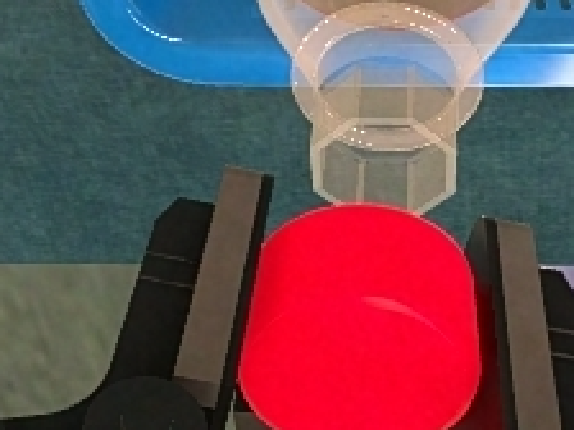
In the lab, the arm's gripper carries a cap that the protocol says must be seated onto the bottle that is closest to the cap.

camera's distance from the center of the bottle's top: 17.1 cm
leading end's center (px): (361, 282)
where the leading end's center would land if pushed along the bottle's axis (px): (369, 138)
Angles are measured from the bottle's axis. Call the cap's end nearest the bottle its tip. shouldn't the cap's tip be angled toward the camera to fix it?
yes
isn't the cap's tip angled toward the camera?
no
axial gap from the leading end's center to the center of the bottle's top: 27 mm
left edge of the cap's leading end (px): (250, 278)
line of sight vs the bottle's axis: 46°
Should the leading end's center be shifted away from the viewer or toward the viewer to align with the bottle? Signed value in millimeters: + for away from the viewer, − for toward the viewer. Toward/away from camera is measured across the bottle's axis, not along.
+7
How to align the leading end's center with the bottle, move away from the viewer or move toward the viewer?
away
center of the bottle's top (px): (383, 171)
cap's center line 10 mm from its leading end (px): (359, 340)
